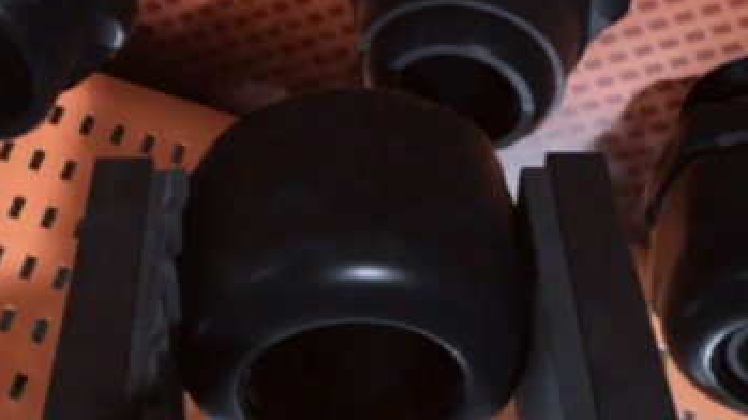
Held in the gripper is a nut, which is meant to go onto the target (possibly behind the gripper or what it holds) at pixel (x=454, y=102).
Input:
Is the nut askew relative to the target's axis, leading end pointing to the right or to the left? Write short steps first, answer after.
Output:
Leading end at x=348, y=198
20 mm back along its center line: x=353, y=340
If it were straight, that would be at x=313, y=342
The difference has a component of 38.3 px to the right
At about 9.21 px/mm, that's 38.3 / 9.21 = 4.2 mm
Its back end leans asin(4.2 / 20) = 12° that way, so its leading end points to the left
Final answer: left
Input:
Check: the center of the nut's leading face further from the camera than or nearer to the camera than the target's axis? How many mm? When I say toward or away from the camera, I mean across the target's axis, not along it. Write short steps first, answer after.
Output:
Leading end at x=348, y=198, target at x=454, y=102
Gap along the axis ≈ 15.8 mm
Pushed straight on, it lands at x=370, y=102
Its miss has a component of 18.5 px further from the camera
Scale that way ≈ 5.29 px/mm
Offset = 18.5 / 5.29 = 3.5 mm
Final answer: further, 3.5 mm
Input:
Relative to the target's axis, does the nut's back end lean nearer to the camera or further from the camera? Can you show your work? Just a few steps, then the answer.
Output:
If it were straight, the nut would be seen about 52° from end-on
It's seen about 49° from end-on
Its back end leans 52 - 49 = 3° nearer to the camera, so its leading end points further from the camera
Final answer: nearer
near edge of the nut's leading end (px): x=365, y=83
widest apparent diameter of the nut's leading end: 316 px
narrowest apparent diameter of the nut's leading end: 214 px
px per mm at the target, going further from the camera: 5.4
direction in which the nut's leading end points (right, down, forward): [-0.02, -0.58, 0.81]
